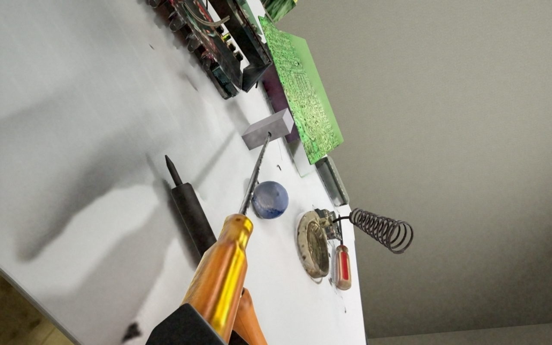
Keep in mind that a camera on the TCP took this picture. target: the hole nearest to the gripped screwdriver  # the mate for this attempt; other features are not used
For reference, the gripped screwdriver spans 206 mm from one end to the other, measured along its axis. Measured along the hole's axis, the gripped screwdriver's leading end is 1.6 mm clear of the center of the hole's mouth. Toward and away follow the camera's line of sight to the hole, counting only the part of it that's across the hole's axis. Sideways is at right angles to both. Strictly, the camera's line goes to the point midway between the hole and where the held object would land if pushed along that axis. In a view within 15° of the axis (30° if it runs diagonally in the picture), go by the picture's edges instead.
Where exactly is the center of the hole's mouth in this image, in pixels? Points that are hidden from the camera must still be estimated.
(270, 134)
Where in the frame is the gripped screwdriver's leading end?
(269, 135)
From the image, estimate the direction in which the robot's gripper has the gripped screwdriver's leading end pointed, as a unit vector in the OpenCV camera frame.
[0.13, -0.54, 0.83]
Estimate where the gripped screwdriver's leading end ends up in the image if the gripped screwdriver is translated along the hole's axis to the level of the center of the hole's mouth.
(269, 134)
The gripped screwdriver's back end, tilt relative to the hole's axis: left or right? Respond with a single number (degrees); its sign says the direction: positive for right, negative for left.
+3.3
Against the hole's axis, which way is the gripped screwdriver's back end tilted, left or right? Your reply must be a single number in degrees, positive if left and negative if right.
-3.3
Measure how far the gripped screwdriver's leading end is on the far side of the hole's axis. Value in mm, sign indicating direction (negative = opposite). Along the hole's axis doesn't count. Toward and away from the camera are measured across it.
+0.6
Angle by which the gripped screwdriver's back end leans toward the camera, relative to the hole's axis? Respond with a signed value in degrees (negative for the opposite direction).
-2.3
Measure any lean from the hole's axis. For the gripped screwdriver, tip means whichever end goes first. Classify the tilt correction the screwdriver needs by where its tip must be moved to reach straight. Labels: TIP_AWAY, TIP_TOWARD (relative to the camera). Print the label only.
TIP_AWAY
